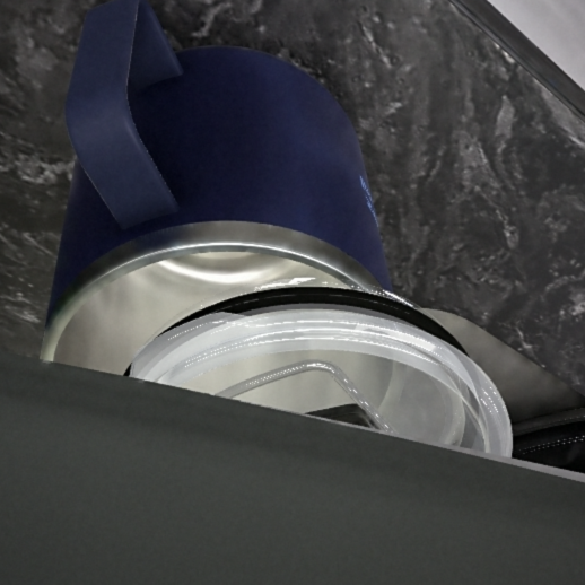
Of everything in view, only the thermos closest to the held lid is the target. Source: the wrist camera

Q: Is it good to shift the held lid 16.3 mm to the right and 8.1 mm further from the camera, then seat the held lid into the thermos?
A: No. That move goes the wrong way. Move the held lid 16.3 mm to the left and 8.1 mm further from the camera. Then push it straight in.
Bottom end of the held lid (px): [296, 404]
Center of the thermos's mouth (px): [226, 385]
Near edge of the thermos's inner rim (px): [213, 252]
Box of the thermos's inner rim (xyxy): [50, 252, 394, 489]
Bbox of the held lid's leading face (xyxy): [122, 272, 466, 508]
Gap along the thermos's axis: 15.0 mm
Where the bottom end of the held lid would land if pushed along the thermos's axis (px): [292, 357]
